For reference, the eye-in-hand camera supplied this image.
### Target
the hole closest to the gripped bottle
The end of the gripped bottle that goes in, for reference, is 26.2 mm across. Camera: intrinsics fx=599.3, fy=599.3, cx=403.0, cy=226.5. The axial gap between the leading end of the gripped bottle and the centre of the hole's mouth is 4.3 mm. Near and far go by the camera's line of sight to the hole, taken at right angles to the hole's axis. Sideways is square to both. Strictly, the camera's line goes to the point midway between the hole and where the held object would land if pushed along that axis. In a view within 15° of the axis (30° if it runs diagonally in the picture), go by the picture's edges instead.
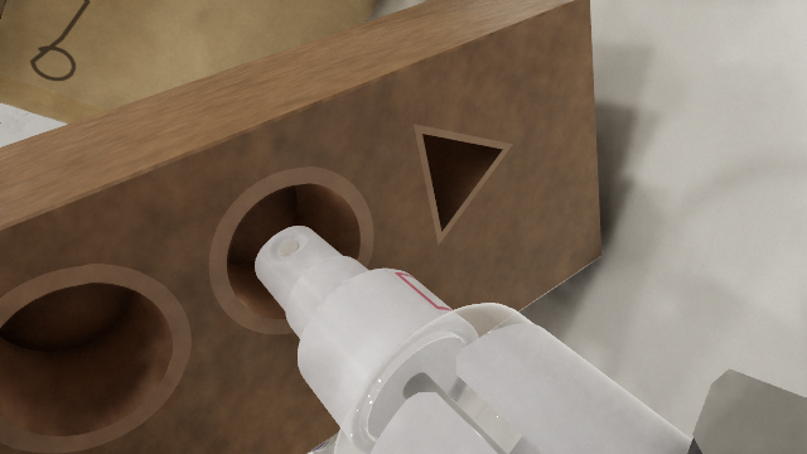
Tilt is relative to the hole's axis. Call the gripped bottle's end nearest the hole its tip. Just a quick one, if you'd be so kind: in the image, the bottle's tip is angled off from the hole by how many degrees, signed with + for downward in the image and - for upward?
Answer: -4°
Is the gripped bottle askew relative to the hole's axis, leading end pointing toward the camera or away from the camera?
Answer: toward
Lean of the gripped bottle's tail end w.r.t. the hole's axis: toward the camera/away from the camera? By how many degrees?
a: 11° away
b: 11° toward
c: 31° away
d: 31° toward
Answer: a
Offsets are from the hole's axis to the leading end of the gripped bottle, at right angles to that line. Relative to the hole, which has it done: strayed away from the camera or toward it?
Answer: toward
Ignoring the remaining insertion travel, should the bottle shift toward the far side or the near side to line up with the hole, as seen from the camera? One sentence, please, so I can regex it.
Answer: It should shift toward the far side.
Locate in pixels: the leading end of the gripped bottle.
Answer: (285, 254)
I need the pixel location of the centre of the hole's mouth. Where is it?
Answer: (298, 253)
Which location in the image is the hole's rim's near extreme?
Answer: (247, 211)
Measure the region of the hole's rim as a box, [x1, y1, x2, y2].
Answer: [227, 183, 360, 319]
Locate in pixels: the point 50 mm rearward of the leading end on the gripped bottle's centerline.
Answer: (442, 413)
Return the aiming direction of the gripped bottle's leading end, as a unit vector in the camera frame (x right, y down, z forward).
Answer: [-0.61, -0.46, 0.64]
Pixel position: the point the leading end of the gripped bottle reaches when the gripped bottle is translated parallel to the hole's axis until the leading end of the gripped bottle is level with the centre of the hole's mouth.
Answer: (277, 247)
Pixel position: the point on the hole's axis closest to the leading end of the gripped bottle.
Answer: (306, 260)
